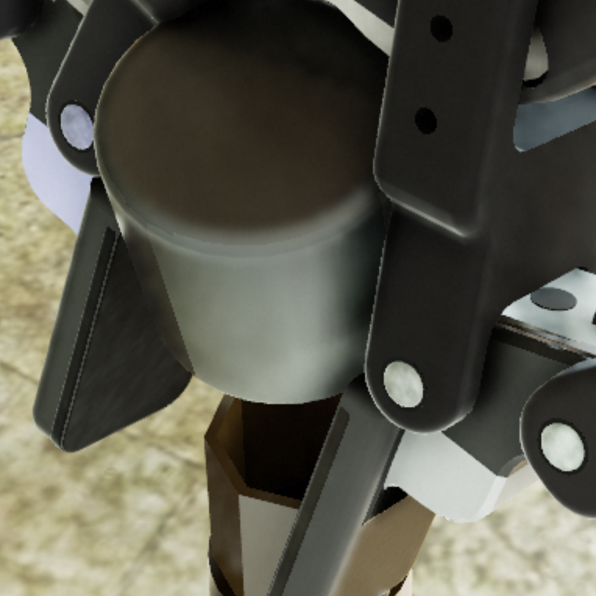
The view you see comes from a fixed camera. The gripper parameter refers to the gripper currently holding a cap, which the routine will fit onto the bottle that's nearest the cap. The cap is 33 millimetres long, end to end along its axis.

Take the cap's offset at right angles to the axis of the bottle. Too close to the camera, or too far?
Too close.
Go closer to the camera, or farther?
Farther.
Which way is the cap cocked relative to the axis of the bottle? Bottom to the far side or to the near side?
far side
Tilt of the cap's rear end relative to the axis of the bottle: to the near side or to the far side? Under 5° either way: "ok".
near side
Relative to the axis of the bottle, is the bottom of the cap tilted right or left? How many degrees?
right, 6°
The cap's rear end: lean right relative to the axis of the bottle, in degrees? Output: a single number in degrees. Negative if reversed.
-6
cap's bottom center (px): (293, 285)
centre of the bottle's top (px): (310, 430)
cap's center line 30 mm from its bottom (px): (257, 128)
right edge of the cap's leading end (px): (432, 277)
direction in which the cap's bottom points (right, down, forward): [-0.03, 0.49, 0.87]
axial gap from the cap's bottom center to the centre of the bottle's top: 29.9 mm
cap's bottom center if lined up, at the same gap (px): (308, 264)
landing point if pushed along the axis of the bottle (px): (295, 451)
